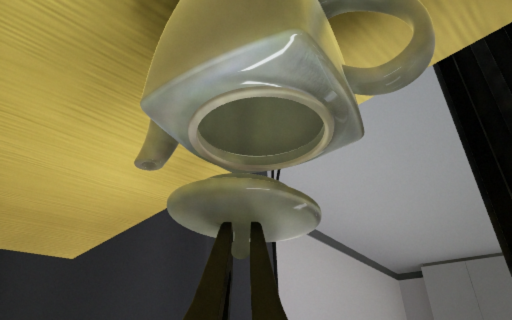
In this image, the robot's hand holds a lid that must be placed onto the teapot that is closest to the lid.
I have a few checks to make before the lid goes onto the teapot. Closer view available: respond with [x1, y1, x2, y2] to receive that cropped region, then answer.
[120, 50, 370, 300]
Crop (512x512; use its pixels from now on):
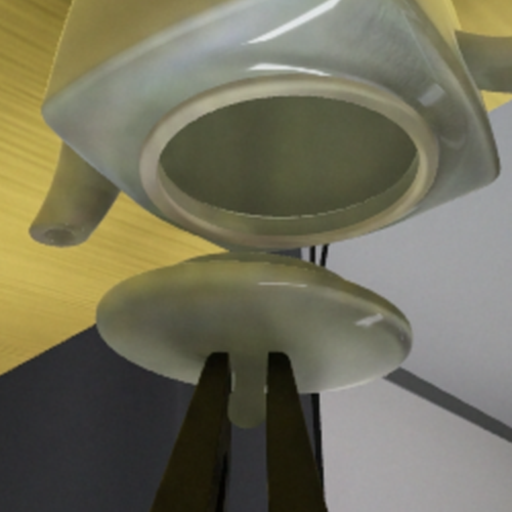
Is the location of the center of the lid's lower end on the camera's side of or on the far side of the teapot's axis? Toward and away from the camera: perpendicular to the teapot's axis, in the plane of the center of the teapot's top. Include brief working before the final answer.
Leading end at (257, 299), teapot at (289, 181)
Gap along the axis ≈ 9.2 mm
Pushed straight on, it lands at (257, 255)
Its miss has a component of 72.9 px away from the camera
Scale that way ≈ 2.78 px/mm
Offset = 72.9 / 2.78 = 26.2 mm
Answer: far side
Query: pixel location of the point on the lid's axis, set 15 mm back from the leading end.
(250, 376)
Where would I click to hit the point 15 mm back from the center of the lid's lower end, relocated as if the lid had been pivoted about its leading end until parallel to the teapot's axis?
(258, 376)
